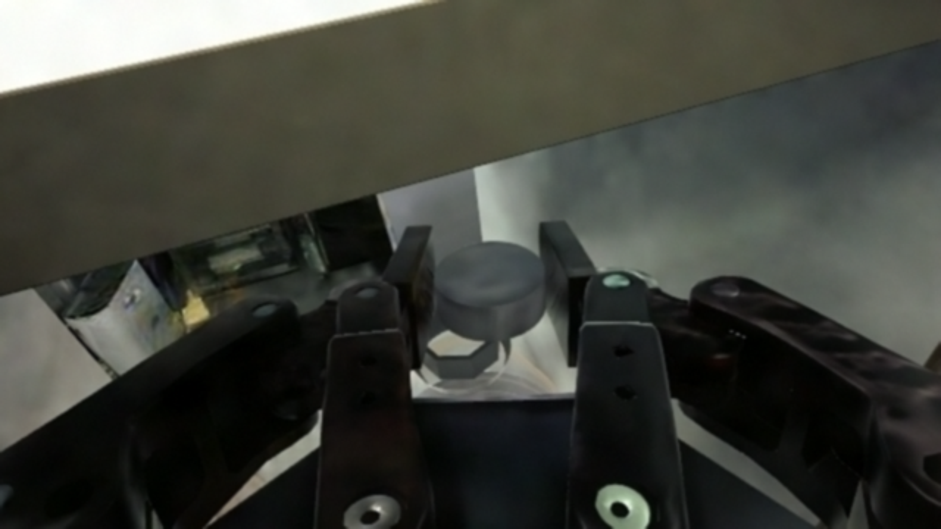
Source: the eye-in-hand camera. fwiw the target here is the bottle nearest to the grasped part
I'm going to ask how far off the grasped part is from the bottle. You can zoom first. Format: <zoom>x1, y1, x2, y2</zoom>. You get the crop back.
<zoom>360, 200, 630, 470</zoom>
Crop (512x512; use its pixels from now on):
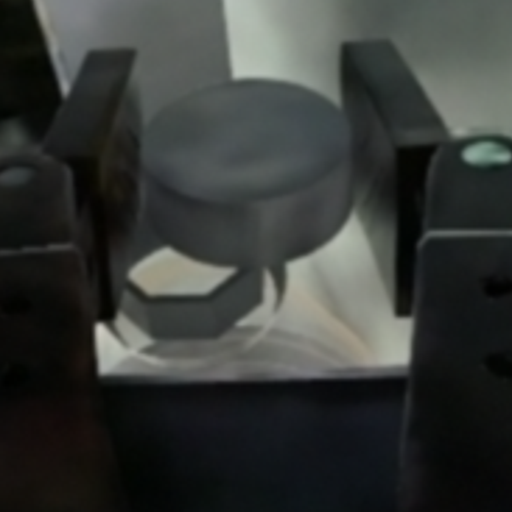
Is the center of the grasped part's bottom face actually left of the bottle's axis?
no
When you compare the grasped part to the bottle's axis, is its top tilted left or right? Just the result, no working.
right
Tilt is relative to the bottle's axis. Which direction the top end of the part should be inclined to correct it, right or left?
It should be inclined to the left.
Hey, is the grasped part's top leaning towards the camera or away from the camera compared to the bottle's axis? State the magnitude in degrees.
6 deg away
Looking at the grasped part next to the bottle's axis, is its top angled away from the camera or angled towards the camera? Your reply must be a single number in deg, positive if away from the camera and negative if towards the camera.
6
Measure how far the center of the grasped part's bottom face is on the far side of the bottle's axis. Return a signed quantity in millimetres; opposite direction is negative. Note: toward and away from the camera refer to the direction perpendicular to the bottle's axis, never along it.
3
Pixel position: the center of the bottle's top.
(182, 242)
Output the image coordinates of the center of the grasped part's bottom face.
(250, 200)
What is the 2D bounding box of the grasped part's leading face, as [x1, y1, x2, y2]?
[148, 140, 353, 270]
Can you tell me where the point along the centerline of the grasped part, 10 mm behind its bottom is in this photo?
(245, 140)
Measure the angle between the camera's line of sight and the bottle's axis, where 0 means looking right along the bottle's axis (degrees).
43
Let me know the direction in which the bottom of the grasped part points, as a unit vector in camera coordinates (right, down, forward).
[0.09, 0.82, 0.57]
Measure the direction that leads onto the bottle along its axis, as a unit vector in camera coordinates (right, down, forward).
[0.11, 0.75, 0.66]
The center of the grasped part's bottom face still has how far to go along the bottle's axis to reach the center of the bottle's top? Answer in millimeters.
4 mm
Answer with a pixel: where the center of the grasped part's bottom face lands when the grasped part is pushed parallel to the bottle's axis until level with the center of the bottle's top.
(252, 218)
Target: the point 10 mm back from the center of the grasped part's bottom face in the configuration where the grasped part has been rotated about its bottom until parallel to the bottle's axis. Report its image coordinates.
(243, 146)
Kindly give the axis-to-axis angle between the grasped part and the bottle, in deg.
7
